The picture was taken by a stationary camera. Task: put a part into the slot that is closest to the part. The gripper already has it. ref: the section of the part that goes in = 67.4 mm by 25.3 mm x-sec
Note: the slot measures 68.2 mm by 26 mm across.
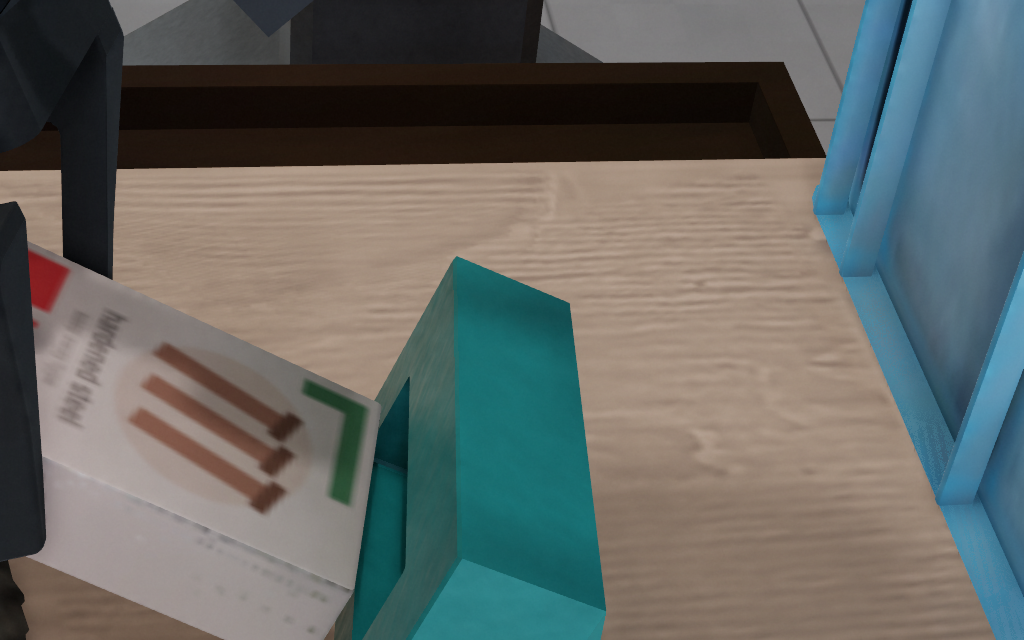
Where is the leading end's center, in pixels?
(345, 531)
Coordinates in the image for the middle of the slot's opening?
(382, 508)
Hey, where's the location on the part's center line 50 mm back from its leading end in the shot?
(130, 439)
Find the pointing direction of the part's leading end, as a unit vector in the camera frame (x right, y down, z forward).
[0.88, 0.41, 0.22]
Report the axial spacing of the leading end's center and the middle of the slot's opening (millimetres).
4.5 mm
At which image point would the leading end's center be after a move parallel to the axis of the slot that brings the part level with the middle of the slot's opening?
(364, 537)
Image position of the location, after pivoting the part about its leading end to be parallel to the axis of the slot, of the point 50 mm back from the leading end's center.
(126, 451)
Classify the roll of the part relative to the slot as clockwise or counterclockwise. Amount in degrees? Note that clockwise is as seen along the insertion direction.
clockwise, 0.3°
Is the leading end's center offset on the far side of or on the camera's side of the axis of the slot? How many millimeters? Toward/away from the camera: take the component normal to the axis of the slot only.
far side, 5.3 mm
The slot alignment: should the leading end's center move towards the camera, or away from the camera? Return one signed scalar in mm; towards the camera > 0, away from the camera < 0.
5.3
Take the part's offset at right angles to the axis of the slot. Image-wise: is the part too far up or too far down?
Too far down
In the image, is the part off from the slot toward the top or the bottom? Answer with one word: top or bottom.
bottom
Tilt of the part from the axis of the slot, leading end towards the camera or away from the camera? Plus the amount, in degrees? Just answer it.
towards, 2.1°
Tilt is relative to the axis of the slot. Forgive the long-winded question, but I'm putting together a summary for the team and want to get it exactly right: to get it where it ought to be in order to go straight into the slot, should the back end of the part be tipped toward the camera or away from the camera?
Toward
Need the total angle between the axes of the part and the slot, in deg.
3.5°
